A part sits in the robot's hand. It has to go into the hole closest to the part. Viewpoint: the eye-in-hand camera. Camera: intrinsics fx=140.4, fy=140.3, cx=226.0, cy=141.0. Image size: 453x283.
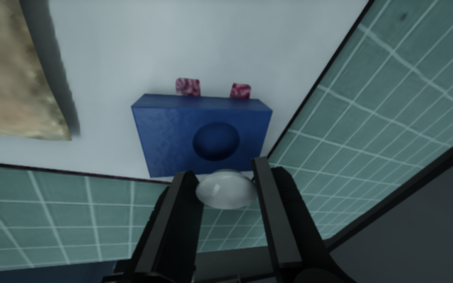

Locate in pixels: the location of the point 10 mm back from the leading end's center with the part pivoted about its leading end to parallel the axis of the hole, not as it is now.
(231, 197)
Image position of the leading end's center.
(227, 180)
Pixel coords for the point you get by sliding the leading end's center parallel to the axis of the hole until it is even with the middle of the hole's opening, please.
(217, 143)
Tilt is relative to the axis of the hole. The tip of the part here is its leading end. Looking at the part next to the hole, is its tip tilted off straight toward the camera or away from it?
Its tip is tilted off toward the camera.
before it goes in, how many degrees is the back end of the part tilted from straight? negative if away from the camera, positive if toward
-4°
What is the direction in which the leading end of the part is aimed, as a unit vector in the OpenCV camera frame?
[0.01, -0.64, 0.77]
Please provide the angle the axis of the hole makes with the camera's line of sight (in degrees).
35°
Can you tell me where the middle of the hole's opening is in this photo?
(216, 143)
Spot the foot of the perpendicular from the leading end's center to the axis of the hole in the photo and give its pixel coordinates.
(226, 180)
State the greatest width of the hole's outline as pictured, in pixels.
48 px
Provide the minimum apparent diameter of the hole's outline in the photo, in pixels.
39 px
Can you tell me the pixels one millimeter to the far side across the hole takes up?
1.1
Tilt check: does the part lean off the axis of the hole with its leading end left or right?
Right
